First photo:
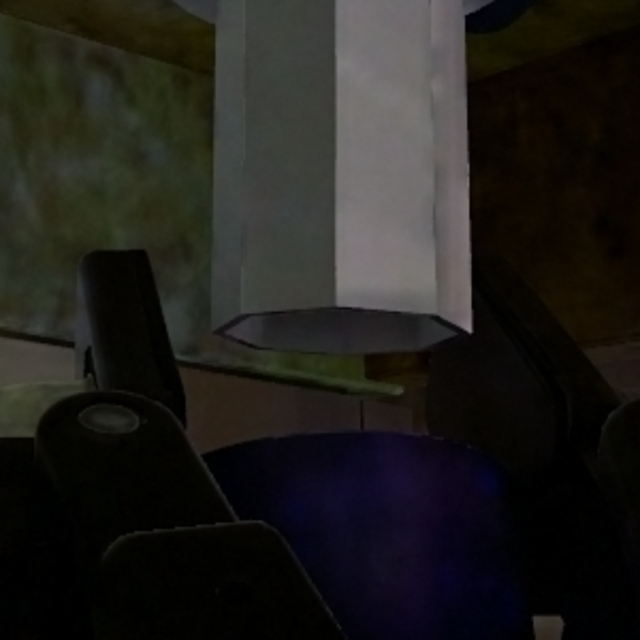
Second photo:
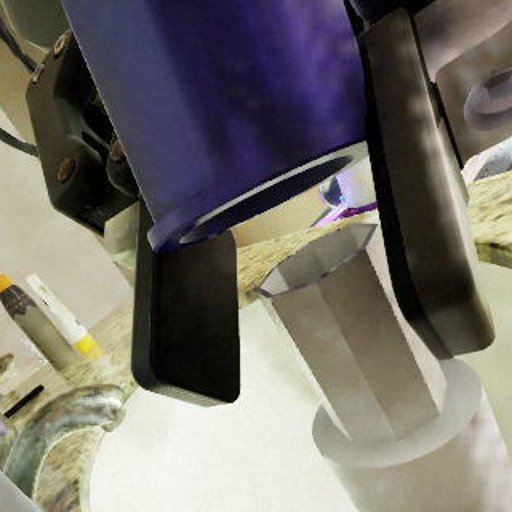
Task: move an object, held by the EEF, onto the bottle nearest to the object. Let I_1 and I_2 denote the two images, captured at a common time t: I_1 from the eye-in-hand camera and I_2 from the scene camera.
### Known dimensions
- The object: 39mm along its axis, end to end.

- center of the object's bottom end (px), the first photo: (326, 496)
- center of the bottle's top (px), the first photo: (339, 333)
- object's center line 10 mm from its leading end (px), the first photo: (335, 596)
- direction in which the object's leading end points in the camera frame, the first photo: [0.02, -0.87, 0.48]
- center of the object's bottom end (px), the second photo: (263, 203)
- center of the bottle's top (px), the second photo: (313, 259)
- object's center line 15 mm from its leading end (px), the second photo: (222, 98)
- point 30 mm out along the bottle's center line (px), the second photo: (225, 88)
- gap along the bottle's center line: 14.2 mm
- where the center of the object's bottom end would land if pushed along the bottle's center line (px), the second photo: (306, 284)
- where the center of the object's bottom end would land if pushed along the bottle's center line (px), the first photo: (326, 353)
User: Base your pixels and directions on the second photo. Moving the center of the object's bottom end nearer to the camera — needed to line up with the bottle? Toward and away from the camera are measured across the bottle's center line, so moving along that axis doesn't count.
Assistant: no
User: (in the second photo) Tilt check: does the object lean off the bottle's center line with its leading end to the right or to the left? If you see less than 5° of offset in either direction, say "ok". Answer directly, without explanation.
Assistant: left
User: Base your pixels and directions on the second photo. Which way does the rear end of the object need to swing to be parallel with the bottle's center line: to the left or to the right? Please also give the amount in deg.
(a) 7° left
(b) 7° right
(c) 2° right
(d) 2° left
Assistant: a
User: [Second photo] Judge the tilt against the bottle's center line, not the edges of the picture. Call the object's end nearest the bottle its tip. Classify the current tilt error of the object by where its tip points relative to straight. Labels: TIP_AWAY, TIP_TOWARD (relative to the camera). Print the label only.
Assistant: TIP_TOWARD
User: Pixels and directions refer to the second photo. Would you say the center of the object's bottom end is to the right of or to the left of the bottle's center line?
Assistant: left
